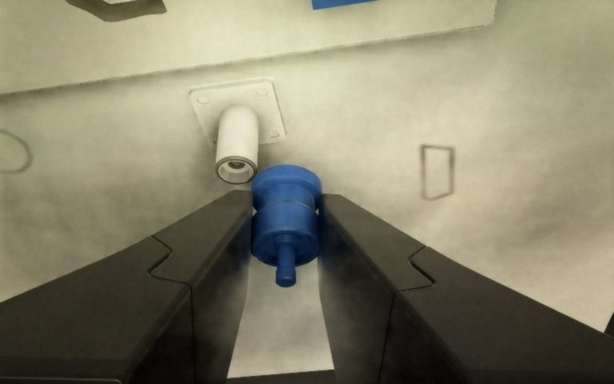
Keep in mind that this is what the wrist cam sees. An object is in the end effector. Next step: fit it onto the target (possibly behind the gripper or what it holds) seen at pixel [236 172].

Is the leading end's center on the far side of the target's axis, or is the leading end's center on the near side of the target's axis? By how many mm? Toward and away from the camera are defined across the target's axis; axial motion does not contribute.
2.3 mm to the far side

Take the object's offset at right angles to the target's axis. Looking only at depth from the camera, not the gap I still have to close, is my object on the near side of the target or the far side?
It's on the far side.

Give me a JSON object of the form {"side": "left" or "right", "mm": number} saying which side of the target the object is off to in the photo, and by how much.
{"side": "right", "mm": 10.1}
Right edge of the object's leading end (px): (322,188)
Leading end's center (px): (286,186)
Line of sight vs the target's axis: 50°
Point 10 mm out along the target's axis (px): (233,212)

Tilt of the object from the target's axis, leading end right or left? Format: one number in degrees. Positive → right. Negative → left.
0
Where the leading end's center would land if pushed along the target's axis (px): (286,181)
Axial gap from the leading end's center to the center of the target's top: 1.4 mm
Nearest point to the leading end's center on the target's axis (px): (235,177)
